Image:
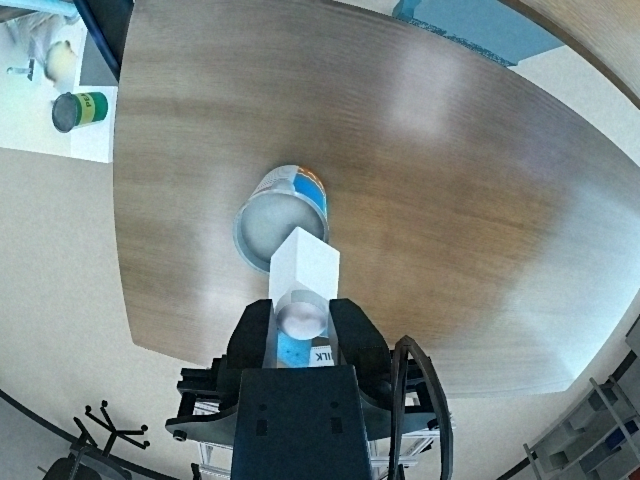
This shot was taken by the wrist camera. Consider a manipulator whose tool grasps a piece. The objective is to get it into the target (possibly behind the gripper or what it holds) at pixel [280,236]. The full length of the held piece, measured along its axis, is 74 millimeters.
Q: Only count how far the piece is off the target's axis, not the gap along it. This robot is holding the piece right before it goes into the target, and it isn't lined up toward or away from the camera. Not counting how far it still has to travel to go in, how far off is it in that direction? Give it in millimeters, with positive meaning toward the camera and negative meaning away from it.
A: -10.4 mm
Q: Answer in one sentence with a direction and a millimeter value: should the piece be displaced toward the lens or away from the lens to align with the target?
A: It should be displaced 10.4 mm toward the lens.
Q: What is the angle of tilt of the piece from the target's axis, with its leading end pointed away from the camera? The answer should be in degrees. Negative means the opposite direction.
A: 1
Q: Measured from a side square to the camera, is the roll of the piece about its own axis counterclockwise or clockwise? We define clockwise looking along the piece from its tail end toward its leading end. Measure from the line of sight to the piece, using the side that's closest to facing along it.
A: Clockwise
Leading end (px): (305, 255)
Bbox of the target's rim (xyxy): [236, 193, 324, 274]
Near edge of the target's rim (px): (287, 193)
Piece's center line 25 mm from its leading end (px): (303, 274)
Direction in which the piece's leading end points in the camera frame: [0.00, -0.42, 0.91]
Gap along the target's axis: 0.0015 m
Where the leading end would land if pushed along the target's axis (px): (305, 254)
